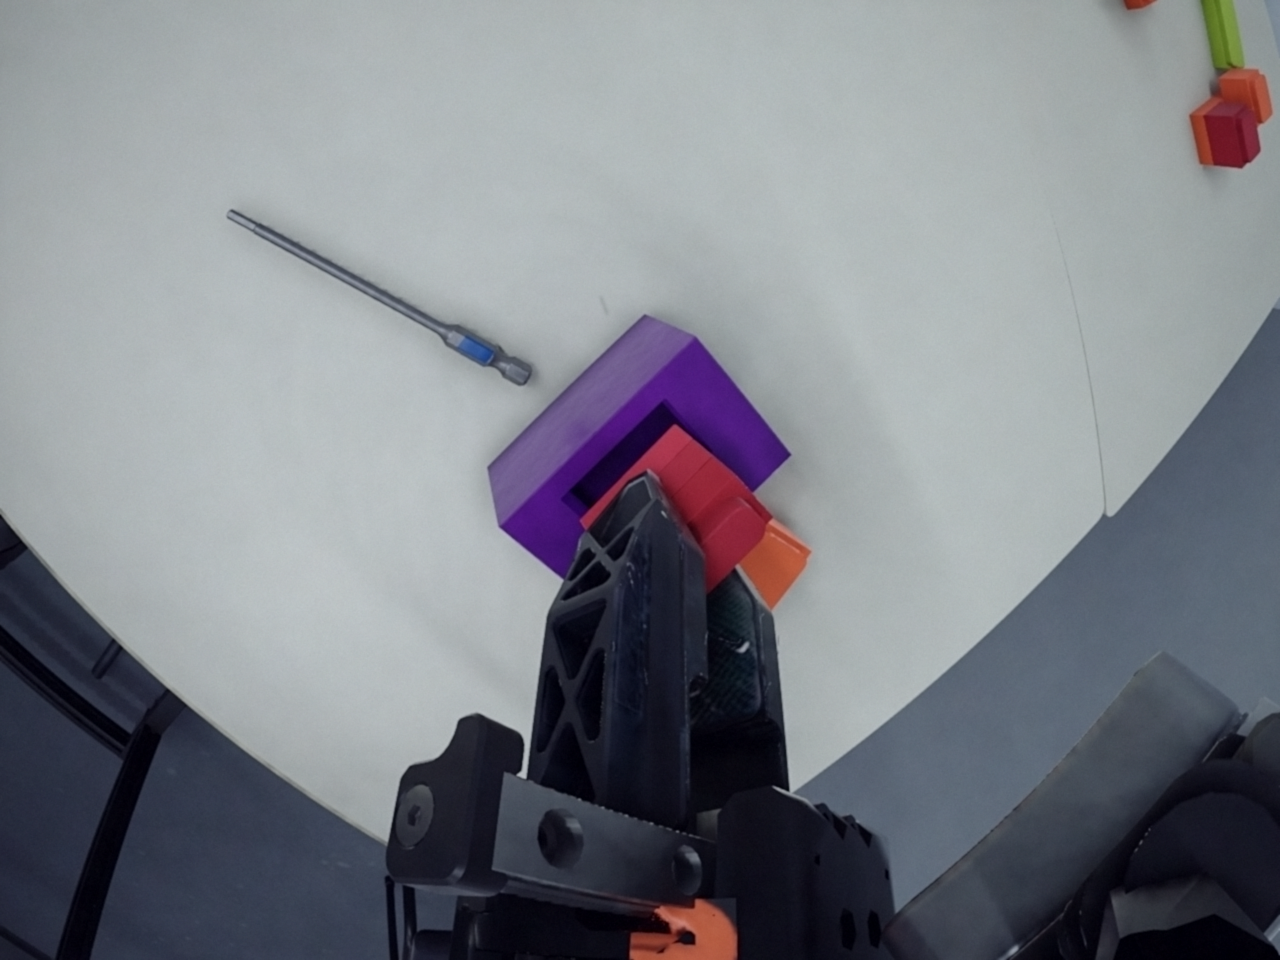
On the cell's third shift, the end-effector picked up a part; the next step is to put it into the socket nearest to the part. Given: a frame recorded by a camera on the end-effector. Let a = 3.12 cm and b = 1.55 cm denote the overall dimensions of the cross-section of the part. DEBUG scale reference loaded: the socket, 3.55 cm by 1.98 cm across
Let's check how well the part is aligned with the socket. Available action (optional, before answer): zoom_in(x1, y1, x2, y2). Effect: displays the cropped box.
zoom_in(530, 370, 790, 630)
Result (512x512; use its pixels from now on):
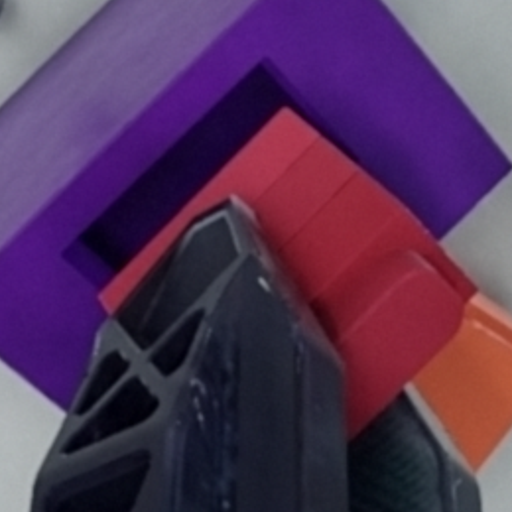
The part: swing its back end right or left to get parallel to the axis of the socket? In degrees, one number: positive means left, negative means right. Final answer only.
5
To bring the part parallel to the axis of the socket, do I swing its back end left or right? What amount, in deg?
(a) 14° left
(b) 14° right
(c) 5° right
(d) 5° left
d
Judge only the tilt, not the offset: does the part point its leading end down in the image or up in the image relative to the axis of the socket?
Up
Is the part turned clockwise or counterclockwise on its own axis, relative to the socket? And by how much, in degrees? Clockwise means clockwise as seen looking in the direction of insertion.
Counterclockwise, 1°
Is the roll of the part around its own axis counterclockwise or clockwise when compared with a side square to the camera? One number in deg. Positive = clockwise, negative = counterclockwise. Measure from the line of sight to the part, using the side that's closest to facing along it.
-5
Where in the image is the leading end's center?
[230, 238]
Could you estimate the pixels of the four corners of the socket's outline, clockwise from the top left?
[58, 254], [266, 54], [360, 159], [162, 347]
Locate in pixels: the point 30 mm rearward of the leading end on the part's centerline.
[342, 366]
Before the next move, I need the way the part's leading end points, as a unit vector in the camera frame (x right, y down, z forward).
[-0.36, -0.41, 0.83]
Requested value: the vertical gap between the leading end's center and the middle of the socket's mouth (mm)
9.3 mm
